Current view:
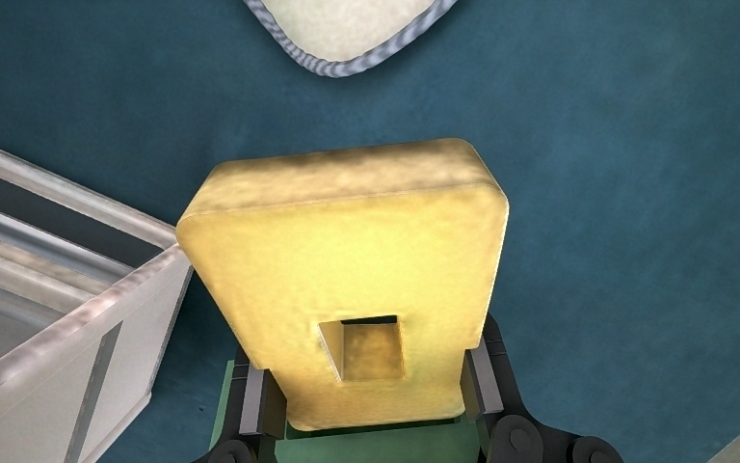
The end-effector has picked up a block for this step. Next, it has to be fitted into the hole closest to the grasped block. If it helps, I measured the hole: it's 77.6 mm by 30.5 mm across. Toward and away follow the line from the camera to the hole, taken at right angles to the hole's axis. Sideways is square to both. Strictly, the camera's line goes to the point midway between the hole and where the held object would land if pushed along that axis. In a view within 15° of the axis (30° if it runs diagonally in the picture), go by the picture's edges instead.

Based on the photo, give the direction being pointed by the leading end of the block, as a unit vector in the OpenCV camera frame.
[0.09, 0.77, 0.64]
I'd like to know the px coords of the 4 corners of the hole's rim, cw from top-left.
(291,369), (446,351), (461,422), (285,440)
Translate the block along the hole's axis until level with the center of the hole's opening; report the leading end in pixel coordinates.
(378,398)
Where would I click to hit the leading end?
(377,395)
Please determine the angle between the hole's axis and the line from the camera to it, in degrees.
16°
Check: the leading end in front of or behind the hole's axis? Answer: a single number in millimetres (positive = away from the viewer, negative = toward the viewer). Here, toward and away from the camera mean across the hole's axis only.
-4.0
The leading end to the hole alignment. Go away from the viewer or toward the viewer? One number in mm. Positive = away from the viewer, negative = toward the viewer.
+4.0
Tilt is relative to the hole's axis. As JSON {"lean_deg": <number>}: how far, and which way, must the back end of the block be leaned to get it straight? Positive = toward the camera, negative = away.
{"lean_deg": 7}
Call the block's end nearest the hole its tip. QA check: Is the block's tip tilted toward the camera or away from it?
The tip is tilted 7° toward the camera.
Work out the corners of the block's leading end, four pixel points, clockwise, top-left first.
(308,375), (443,362), (457,419), (302,433)
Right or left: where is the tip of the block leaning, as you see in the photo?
left
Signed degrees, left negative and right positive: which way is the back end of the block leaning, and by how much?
+8°
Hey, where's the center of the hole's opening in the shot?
(369,393)
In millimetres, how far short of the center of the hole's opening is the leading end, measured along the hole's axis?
4.4 mm
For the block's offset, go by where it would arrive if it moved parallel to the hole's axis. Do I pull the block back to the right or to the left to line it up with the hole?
left
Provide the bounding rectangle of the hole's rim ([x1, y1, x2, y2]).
[285, 351, 461, 440]
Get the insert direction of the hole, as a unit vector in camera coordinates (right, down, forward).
[0.15, 0.63, 0.76]
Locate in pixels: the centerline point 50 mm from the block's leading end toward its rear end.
(366,332)
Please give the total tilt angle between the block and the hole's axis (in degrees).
11°
